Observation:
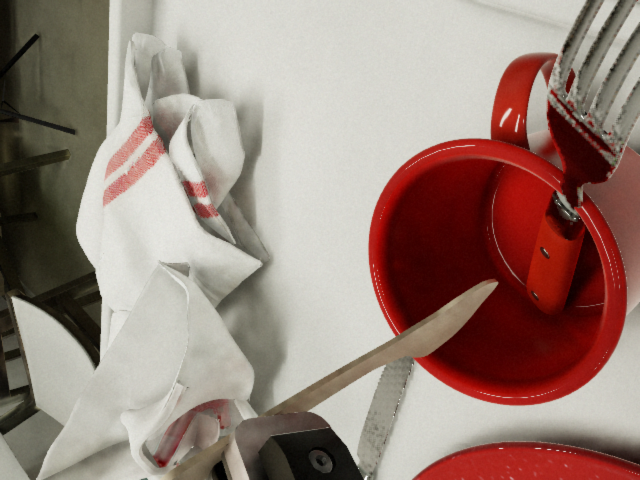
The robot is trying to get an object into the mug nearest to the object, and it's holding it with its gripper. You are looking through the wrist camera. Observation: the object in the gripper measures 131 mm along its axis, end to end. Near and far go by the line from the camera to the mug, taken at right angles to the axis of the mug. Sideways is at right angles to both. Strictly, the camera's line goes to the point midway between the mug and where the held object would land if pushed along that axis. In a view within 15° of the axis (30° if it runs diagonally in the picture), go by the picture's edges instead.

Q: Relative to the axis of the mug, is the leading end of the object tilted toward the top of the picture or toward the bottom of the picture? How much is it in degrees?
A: Down, 1°
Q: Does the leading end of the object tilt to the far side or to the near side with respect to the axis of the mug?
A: Far side
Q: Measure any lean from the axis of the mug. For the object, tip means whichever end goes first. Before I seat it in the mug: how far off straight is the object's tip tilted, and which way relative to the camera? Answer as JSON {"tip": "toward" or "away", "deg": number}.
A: {"tip": "away", "deg": 5}
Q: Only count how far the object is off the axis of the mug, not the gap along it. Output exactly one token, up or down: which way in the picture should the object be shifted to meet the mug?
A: up
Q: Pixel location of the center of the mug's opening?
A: (477, 279)
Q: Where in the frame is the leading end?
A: (480, 302)
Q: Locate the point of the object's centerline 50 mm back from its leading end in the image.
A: (400, 349)
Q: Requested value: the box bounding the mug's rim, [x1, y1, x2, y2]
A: [377, 156, 606, 395]
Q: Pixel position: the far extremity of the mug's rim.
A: (397, 327)
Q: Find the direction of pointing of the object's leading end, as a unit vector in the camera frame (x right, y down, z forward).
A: [0.62, -0.18, 0.76]
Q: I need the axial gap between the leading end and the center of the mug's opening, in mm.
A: 3.2 mm
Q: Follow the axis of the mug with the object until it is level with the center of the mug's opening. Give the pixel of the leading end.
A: (485, 299)
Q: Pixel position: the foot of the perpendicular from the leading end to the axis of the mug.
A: (472, 281)
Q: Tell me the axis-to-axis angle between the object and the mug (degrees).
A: 6°
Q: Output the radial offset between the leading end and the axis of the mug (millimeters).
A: 7.1 mm
